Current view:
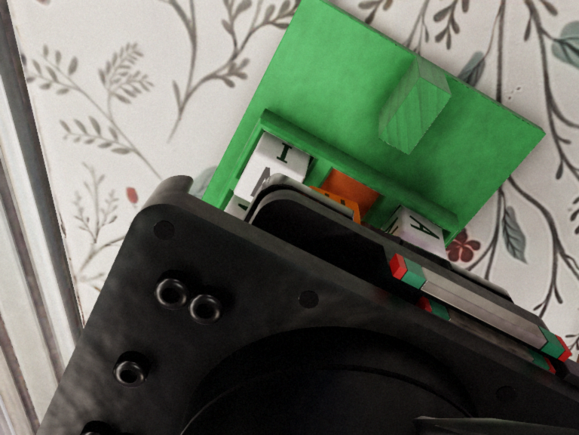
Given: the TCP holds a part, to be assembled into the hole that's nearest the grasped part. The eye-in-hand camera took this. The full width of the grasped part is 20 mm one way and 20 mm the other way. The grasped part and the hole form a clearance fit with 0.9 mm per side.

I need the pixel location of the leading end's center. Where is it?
(323,215)
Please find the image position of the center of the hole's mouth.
(343,204)
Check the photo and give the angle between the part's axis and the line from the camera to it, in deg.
26
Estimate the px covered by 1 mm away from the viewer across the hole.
2.2
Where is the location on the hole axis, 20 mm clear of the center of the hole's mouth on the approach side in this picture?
(339,232)
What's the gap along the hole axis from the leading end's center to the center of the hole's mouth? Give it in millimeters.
7.9 mm
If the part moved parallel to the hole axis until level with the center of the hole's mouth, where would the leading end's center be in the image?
(325,205)
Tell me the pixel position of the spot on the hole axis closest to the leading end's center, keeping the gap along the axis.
(341,215)
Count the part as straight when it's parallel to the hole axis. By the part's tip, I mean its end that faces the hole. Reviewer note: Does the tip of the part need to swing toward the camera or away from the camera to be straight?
The tip needs to swing 6° toward the camera.
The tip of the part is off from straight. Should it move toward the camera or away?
toward
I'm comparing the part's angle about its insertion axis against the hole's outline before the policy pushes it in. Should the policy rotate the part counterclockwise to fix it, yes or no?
No.
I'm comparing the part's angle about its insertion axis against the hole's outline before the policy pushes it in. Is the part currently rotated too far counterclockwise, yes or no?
Yes.
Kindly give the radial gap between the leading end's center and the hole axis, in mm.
6.8
